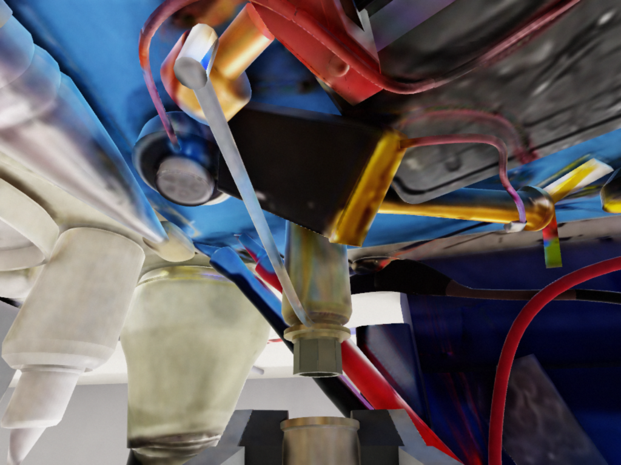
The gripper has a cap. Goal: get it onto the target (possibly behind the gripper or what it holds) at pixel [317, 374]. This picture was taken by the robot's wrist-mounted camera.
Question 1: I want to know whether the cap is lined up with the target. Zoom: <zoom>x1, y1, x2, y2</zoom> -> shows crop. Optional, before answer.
<zoom>230, 305, 390, 465</zoom>
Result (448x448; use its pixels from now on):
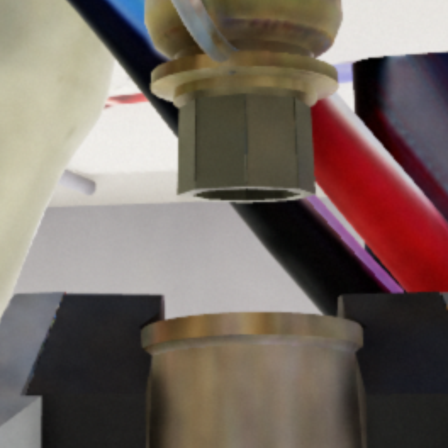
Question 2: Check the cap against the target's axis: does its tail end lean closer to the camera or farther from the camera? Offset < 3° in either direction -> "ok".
Closer
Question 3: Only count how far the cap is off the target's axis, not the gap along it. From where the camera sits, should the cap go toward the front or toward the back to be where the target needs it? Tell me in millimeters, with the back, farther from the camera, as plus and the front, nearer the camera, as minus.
+3 mm
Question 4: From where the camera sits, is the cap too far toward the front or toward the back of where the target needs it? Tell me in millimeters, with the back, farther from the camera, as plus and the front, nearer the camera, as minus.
-3 mm
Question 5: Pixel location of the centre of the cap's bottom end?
(251, 331)
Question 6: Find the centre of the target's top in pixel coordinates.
(246, 195)
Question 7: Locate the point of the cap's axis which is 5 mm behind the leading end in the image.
(253, 402)
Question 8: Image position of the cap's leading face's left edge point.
(141, 333)
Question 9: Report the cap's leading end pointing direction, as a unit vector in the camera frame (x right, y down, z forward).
[-0.01, -0.74, 0.67]
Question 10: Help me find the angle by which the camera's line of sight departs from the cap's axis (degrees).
82
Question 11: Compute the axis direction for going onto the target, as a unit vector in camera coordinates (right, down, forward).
[-0.01, -0.84, 0.54]
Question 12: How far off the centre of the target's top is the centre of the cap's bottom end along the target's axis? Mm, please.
11 mm
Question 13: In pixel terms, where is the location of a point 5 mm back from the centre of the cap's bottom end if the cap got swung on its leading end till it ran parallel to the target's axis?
(252, 402)
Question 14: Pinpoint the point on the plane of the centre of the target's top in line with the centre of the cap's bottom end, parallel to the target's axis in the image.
(248, 192)
